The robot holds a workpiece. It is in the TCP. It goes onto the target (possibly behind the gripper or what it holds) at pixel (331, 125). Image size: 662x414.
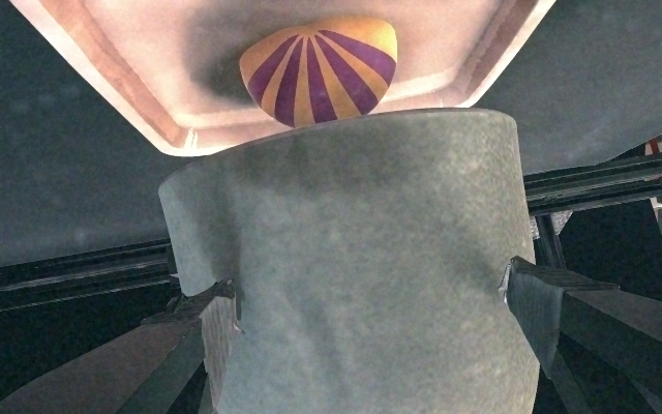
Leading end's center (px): [338, 161]
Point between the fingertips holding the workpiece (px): [370, 283]
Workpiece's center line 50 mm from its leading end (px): [364, 300]
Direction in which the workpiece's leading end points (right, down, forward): [-0.18, -0.98, 0.11]
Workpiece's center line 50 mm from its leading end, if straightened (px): [364, 300]
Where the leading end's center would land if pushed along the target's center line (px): [332, 130]
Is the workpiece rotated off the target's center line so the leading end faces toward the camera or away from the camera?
Toward
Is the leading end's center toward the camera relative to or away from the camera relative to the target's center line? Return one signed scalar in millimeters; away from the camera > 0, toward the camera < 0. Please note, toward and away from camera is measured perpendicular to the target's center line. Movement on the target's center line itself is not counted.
+6.1
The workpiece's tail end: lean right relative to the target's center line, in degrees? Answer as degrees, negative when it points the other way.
0
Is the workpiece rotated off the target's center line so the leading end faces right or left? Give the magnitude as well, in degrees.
0°
